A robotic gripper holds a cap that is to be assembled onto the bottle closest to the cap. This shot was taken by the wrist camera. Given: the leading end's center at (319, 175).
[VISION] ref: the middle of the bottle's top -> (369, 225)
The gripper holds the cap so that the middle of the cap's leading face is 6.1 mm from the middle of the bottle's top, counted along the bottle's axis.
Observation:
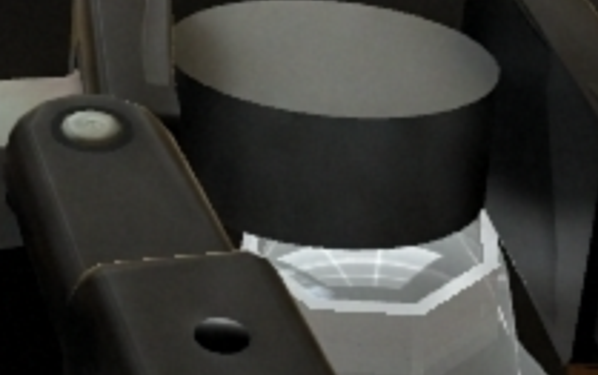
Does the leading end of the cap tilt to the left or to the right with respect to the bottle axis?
left
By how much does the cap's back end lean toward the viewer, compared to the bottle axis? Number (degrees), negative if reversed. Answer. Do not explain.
-14.9
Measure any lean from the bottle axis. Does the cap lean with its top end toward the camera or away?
away
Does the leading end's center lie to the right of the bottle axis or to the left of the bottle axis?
left
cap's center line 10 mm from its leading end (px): (327, 73)
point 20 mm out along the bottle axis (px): (365, 49)
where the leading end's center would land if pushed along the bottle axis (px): (321, 226)
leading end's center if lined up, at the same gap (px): (368, 174)
